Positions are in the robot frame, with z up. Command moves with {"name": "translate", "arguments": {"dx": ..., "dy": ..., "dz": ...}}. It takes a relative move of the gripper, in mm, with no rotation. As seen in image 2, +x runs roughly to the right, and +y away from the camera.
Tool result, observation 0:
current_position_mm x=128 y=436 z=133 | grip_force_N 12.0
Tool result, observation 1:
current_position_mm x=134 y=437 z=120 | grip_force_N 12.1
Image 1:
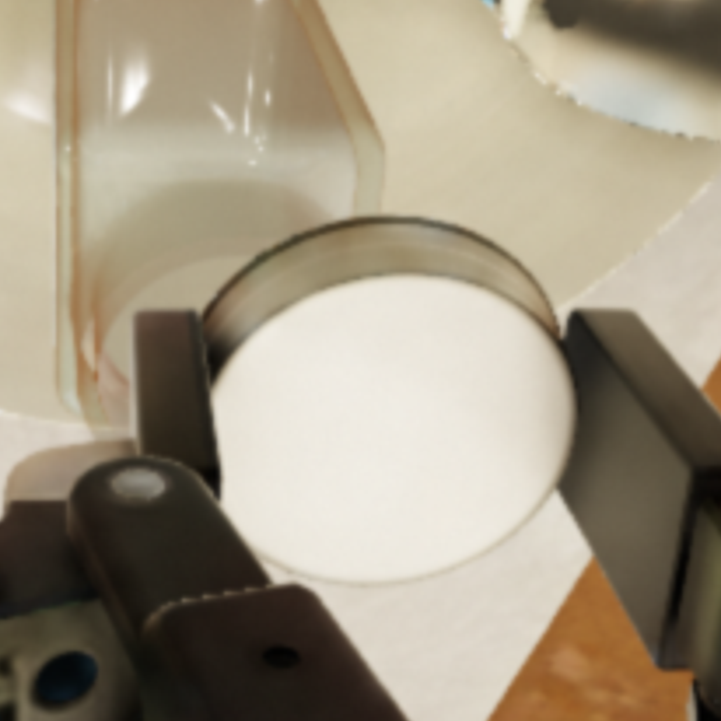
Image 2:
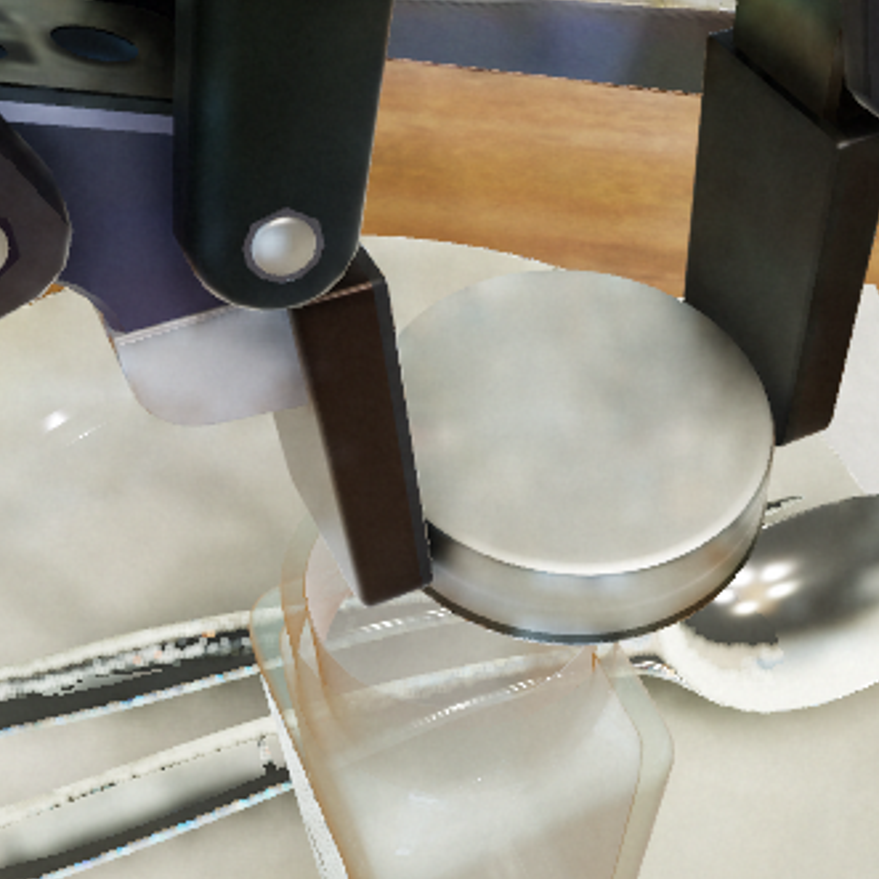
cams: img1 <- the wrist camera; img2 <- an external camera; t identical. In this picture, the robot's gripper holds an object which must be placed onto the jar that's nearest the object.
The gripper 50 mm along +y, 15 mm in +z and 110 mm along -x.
{"name": "translate", "arguments": {"dx": -110, "dy": 50, "dz": 15}}
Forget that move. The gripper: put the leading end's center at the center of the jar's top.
{"name": "translate", "arguments": {"dx": -11, "dy": -10, "dz": -6}}
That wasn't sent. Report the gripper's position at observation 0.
x=128 y=436 z=133
